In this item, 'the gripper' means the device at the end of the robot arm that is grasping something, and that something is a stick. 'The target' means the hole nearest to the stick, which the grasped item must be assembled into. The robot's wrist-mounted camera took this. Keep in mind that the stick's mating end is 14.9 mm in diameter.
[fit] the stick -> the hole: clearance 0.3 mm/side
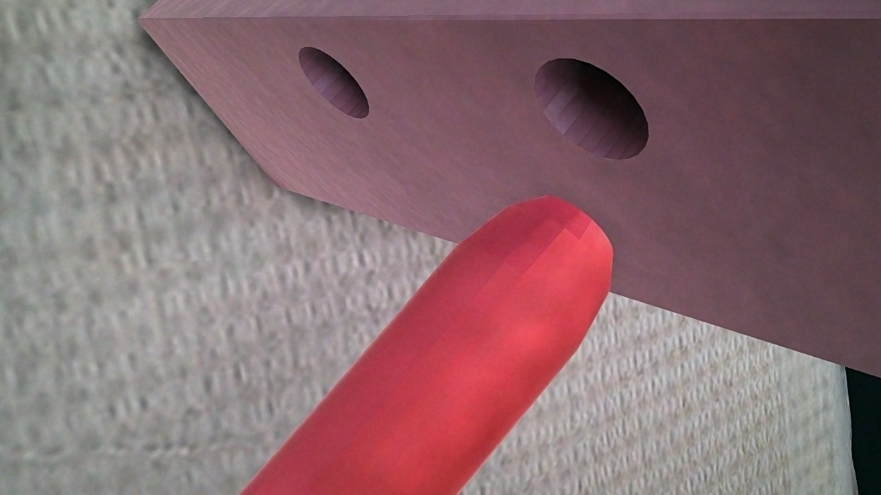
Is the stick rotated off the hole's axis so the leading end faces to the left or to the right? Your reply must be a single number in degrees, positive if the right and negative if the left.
+4

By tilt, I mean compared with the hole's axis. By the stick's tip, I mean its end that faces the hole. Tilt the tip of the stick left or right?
Left

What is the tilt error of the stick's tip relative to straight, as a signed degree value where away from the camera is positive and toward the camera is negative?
-3°

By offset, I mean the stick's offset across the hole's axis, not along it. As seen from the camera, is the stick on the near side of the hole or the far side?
near

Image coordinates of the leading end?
(574, 229)

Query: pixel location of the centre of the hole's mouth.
(589, 111)

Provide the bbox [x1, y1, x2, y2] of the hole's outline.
[534, 58, 648, 159]

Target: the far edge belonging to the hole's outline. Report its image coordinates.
(569, 140)

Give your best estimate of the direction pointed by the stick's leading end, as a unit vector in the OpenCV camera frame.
[0.66, -0.70, 0.27]

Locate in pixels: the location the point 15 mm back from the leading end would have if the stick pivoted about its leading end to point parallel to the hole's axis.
(485, 348)

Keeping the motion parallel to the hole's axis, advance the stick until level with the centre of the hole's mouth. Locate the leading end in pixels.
(668, 103)

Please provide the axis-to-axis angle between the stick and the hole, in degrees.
5
